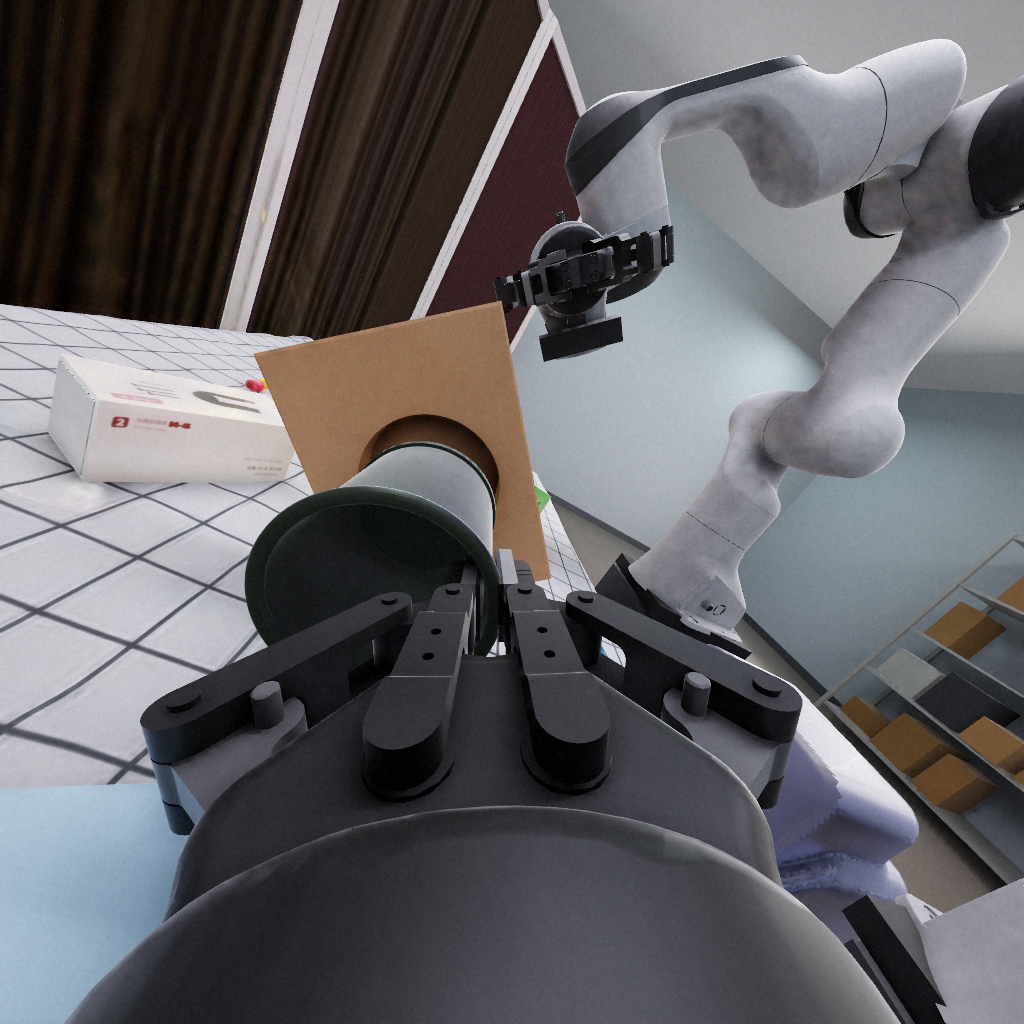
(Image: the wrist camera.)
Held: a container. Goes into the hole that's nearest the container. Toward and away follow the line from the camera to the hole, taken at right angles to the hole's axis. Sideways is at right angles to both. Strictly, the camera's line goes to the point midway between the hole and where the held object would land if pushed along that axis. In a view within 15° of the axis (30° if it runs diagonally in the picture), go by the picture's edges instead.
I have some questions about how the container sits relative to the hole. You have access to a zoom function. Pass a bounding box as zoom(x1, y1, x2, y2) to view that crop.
zoom(300, 380, 560, 640)
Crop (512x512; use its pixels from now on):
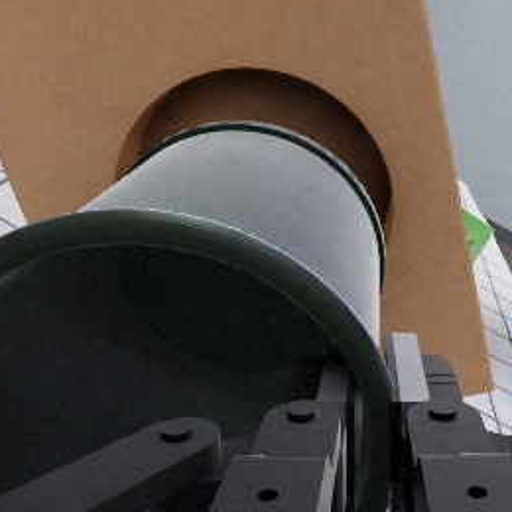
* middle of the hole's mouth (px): [256, 208]
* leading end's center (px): [248, 256]
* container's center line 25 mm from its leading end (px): [232, 290]
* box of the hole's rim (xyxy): [114, 67, 393, 330]
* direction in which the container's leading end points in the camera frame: [-0.05, -0.37, 0.93]
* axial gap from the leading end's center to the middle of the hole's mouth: 9.7 mm
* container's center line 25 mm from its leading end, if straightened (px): [234, 290]
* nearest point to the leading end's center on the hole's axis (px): [251, 218]
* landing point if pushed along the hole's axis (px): [253, 245]
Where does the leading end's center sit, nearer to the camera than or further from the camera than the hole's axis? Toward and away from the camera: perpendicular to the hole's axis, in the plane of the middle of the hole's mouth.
further
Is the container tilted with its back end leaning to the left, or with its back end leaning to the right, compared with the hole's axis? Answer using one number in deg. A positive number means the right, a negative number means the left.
-1
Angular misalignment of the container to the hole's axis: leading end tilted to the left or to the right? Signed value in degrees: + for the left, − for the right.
-1
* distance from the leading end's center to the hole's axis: 12.2 mm
